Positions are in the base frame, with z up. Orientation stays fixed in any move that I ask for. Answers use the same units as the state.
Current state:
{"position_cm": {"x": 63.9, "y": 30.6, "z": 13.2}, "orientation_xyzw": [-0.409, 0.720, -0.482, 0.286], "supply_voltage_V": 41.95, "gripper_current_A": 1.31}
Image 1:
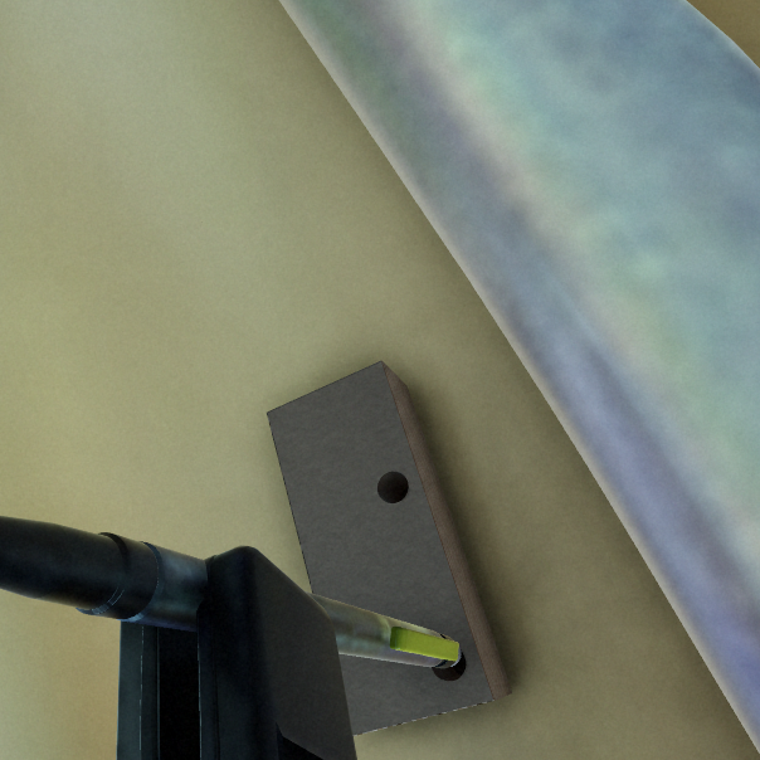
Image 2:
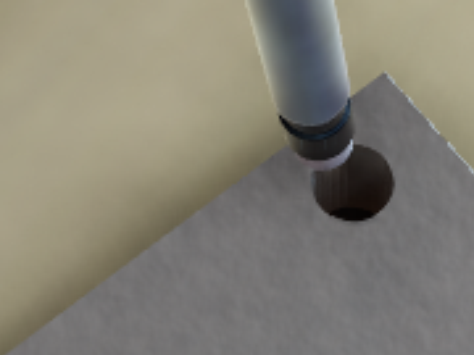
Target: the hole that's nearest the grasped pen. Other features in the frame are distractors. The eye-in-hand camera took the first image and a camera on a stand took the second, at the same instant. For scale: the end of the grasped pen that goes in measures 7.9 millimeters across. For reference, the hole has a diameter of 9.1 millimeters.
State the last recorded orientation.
[-0.409, 0.720, -0.482, 0.286]
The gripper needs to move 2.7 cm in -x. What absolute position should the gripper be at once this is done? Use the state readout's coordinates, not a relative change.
{"x": 61.2, "y": 30.6, "z": 13.2}
